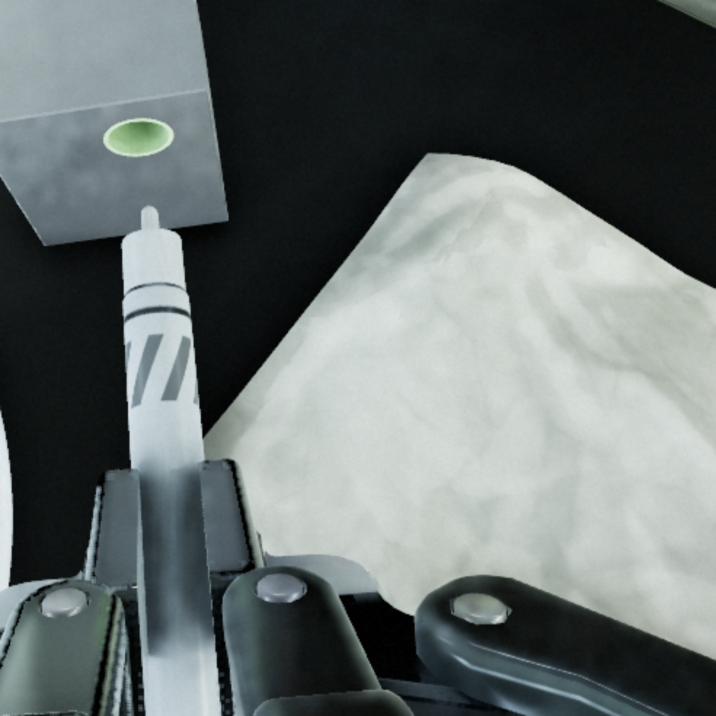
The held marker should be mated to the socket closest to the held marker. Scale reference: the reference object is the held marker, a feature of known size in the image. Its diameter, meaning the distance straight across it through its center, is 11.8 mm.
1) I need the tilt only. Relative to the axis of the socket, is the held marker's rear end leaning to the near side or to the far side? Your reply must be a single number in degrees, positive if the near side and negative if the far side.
1
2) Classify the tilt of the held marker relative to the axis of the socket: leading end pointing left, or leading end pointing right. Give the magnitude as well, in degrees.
1 degree right
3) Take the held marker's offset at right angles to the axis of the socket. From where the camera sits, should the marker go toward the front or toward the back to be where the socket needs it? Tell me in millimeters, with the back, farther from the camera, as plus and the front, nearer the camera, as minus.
+2.8 mm
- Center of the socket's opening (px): (138, 138)
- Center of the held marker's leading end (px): (149, 207)
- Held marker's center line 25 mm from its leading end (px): (158, 333)
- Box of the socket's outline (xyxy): [108, 121, 169, 153]
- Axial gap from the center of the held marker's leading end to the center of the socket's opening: 17.4 mm
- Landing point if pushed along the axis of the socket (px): (142, 130)
